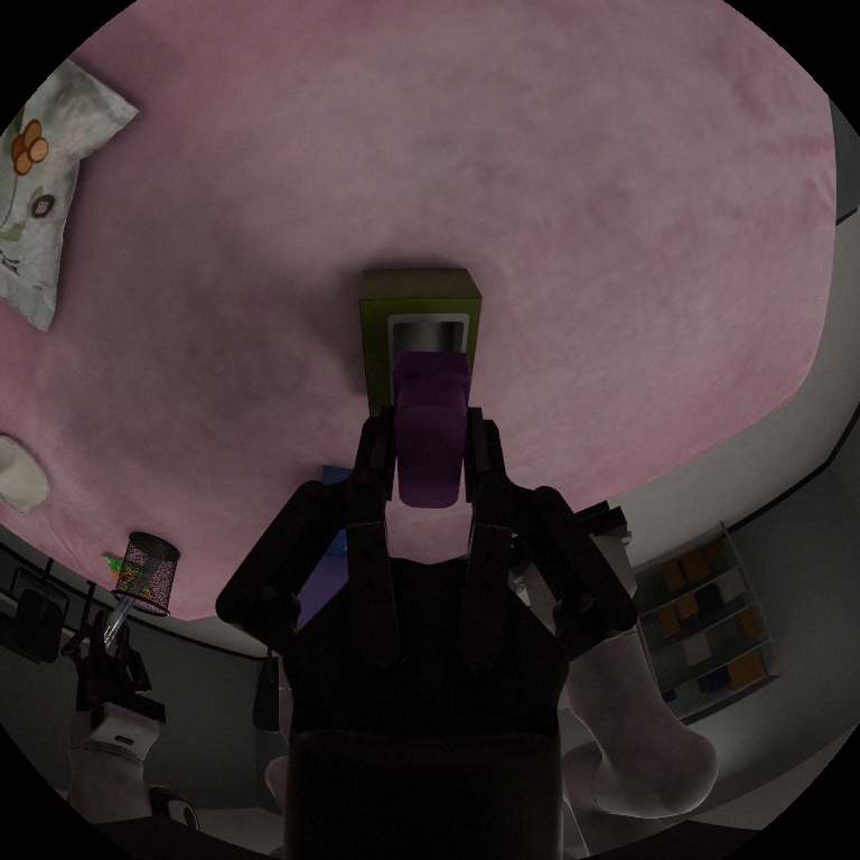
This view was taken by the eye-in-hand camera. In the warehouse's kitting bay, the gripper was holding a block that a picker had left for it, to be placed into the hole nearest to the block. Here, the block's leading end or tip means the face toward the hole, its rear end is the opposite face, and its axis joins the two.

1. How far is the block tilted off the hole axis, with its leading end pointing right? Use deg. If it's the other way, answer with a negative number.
6
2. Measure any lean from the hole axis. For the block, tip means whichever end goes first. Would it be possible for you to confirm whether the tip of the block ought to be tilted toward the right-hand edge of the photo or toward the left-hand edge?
It ought to be tilted toward the left-hand edge.
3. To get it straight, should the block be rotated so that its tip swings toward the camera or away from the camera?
Toward the camera
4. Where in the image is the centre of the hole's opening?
(426,376)
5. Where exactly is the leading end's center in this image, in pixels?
(430,409)
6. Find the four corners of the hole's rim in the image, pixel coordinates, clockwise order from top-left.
(392,322), (464,321), (453,419), (396,422)
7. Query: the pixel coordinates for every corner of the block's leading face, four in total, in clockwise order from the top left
(397,350), (468,352), (458,457), (400,455)
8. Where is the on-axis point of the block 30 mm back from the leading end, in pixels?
(429,452)
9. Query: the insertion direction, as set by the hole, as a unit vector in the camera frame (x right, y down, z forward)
[-0.10, -0.71, 0.69]
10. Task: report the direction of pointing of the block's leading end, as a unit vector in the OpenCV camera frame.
[0.02, -0.64, 0.77]
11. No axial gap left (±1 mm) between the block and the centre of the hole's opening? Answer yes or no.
No
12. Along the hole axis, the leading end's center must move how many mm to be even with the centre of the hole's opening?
27 mm
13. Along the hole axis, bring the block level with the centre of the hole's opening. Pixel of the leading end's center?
(425,376)
